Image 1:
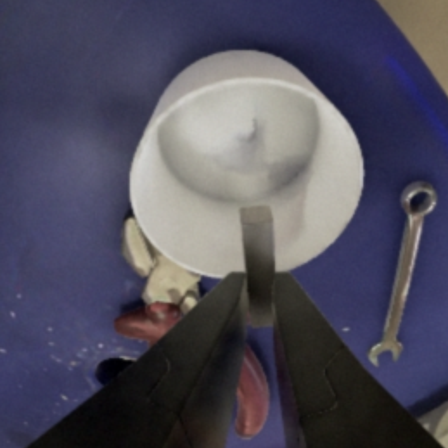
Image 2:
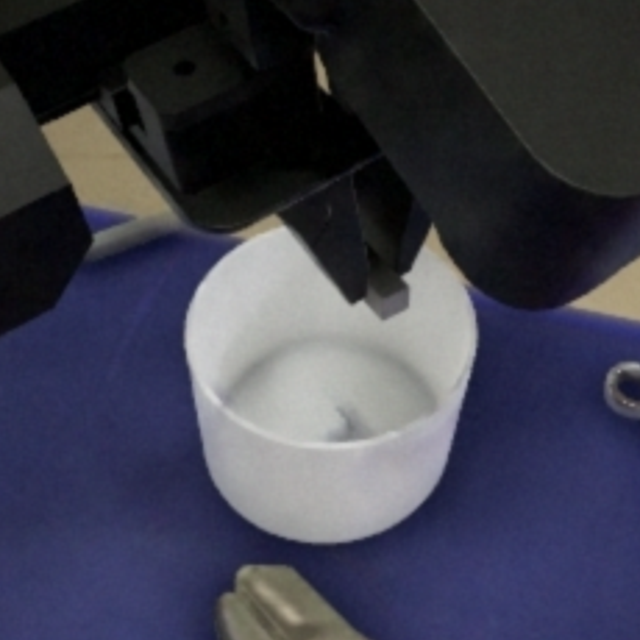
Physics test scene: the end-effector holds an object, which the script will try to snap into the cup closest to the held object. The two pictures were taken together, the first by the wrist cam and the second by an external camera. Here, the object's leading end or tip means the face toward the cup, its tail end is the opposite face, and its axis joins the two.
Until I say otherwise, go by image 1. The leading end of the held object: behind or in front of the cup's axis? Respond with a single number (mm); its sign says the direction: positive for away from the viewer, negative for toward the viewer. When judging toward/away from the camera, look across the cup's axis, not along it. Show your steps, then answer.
Image 1: leading end at (258, 262), cup at (248, 192)
Image 2: leading end at (350, 266), cup at (333, 323)
Let g be the gap along the axis, d the offset away from image 1's camera, and s the offset to the right in image 1
s ≈ -0.1 mm
In image 1 it looks 17.1 mm out along the axis: 0.52 g + 0.86 d = 17.1
In image 2 it looks 12.1 mm out along the axis: 0.64 g - 0.61 d + 0.47 s = 12.1
Solving: g = 24.1 mm, d = 5.3 mm
Answer: +5.3
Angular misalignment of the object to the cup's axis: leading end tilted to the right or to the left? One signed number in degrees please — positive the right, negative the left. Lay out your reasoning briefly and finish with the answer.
Leading end at (258, 262)
10 mm back along its center line: (262, 289)
If it were straight, that would be at (262, 290)
The difference has a component of 0.4 px to the right
At about 4.37 px/mm, that's 0.4 / 4.37 = 0.1 mm
Its tail end leans asin(0.1 / 10) = 1° that way, so its leading end points to the left
Answer: -1
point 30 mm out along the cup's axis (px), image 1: (258, 260)
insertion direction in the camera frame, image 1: [-0.10, -0.69, 0.72]
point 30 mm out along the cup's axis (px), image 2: (336, 232)
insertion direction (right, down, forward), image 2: [-0.09, 0.69, 0.72]
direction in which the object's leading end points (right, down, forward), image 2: [-0.08, 0.70, 0.71]
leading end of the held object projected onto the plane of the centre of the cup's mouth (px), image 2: (347, 338)
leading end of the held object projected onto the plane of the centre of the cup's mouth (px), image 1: (250, 208)
